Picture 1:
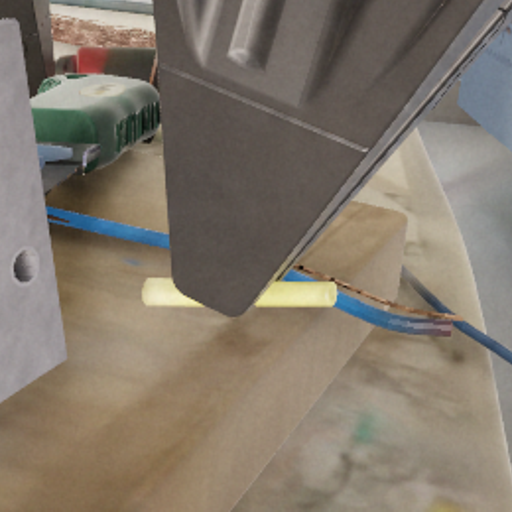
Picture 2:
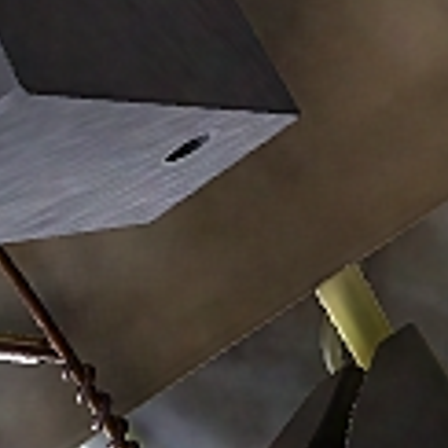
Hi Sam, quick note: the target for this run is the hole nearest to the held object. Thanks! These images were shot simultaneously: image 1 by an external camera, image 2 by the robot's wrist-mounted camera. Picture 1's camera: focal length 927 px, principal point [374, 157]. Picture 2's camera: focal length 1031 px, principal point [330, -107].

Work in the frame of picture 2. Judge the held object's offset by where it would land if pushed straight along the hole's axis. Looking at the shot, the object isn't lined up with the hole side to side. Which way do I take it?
Left
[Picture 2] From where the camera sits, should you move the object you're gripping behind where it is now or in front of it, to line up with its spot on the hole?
In front
